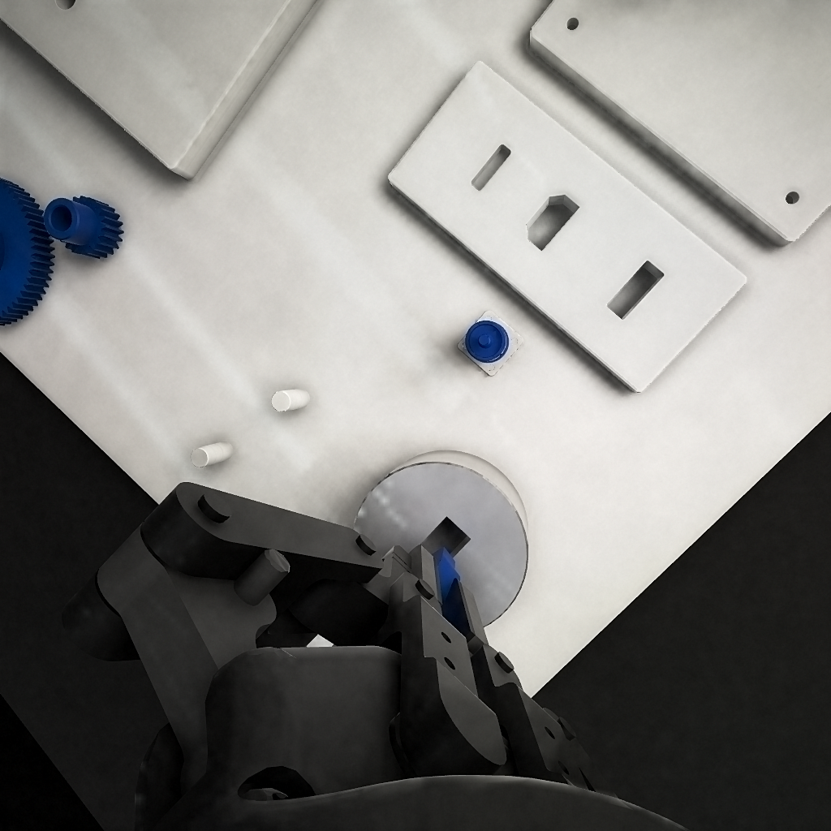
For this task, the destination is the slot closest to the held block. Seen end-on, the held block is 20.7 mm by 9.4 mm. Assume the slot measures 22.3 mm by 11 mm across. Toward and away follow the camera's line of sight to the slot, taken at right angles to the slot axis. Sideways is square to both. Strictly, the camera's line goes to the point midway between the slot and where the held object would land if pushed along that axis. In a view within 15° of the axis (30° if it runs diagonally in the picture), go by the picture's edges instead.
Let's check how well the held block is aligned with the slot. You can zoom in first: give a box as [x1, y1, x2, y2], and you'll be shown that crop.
[340, 480, 510, 650]
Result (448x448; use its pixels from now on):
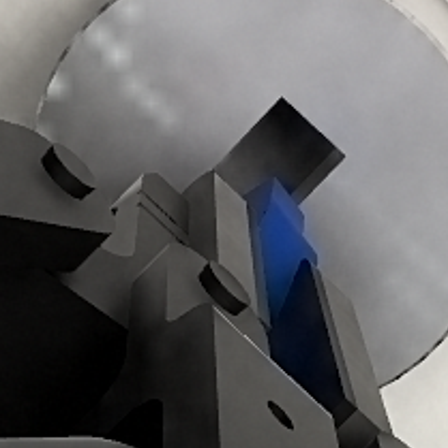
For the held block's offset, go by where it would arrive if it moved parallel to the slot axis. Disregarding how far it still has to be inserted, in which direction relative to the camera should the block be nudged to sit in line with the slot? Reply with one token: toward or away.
toward
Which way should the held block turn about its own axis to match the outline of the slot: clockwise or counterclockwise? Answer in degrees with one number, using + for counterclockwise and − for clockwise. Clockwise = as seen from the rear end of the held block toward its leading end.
13
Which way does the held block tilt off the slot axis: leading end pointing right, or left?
Left
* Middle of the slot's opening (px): [255, 187]
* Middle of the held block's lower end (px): [231, 233]
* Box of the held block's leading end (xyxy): [158, 175, 305, 289]
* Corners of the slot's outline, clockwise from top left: [281, 96], [346, 156], [230, 276], [167, 217]
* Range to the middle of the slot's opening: 20.1 cm
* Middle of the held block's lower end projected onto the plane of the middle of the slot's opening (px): [237, 220]
